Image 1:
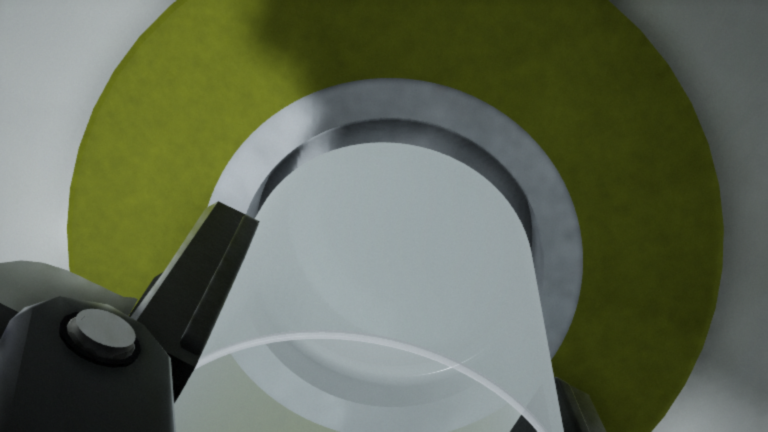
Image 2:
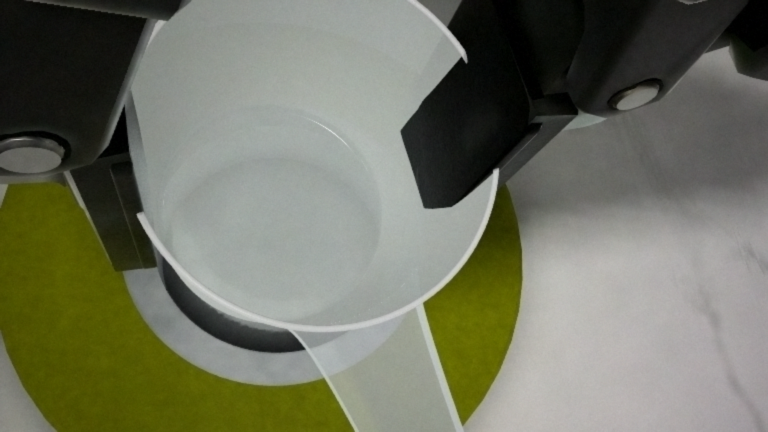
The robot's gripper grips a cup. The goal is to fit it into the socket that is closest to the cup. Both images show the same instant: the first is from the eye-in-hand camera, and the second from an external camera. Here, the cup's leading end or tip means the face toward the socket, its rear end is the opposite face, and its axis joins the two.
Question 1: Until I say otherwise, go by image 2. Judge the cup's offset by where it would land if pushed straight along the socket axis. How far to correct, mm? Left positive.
-2 mm
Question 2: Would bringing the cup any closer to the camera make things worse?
No
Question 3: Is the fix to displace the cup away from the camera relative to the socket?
No
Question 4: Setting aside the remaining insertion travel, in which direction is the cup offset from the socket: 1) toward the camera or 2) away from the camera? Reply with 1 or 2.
2
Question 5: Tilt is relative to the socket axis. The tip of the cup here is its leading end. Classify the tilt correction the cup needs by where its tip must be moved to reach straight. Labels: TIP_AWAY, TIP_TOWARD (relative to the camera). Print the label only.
TIP_TOWARD
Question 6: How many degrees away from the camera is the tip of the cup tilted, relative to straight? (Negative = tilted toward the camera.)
10.7°
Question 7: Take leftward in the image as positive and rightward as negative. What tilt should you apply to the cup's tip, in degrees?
-6.3°
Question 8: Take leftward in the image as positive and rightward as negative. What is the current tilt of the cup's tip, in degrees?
6.3°
